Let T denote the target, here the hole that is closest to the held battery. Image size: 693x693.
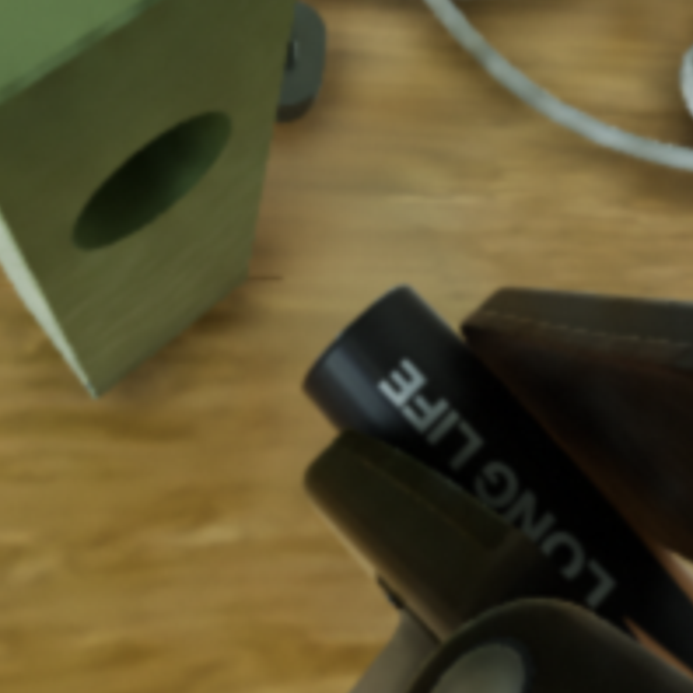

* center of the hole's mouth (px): (155, 182)
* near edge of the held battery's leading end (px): (347, 324)
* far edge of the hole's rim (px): (175, 203)
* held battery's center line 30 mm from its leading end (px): (609, 607)
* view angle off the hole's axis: 71.2°
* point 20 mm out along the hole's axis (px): (286, 339)
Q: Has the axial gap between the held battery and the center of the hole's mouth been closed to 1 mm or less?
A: no
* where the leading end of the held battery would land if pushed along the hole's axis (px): (196, 154)
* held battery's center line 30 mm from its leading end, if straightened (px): (595, 614)
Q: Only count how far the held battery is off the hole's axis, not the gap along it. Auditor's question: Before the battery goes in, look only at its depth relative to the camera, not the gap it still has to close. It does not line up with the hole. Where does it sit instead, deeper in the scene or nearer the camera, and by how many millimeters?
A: Deeper in the scene, 2 mm
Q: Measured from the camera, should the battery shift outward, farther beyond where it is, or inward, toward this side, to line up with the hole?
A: Inward
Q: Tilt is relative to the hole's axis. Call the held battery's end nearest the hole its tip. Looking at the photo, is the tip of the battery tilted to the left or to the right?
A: To the left.
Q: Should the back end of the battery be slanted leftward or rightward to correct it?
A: It should be slanted leftward.
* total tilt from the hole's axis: 3.8°
